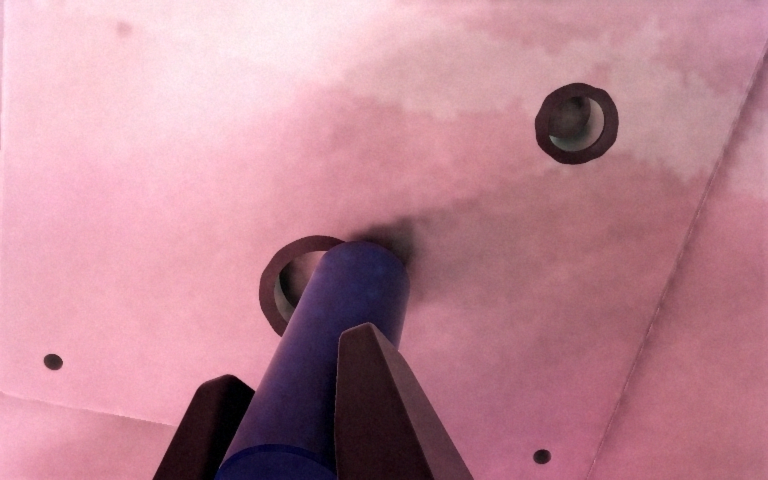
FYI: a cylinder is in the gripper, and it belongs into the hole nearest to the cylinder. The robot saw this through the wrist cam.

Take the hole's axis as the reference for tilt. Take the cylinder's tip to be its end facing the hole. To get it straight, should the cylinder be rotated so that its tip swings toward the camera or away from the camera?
Away from the camera

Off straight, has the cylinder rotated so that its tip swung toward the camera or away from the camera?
Toward the camera

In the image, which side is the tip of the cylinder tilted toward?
Right

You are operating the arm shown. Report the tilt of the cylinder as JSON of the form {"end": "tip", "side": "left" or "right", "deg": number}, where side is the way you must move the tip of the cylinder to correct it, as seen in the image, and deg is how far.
{"end": "tip", "side": "left", "deg": 7}

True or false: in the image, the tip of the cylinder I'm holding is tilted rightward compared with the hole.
True

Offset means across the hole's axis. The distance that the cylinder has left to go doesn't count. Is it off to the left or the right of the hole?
right

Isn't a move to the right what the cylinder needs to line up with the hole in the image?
No

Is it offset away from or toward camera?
Toward

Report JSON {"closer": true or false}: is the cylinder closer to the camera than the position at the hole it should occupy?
{"closer": true}

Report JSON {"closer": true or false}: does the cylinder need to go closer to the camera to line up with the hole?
{"closer": false}
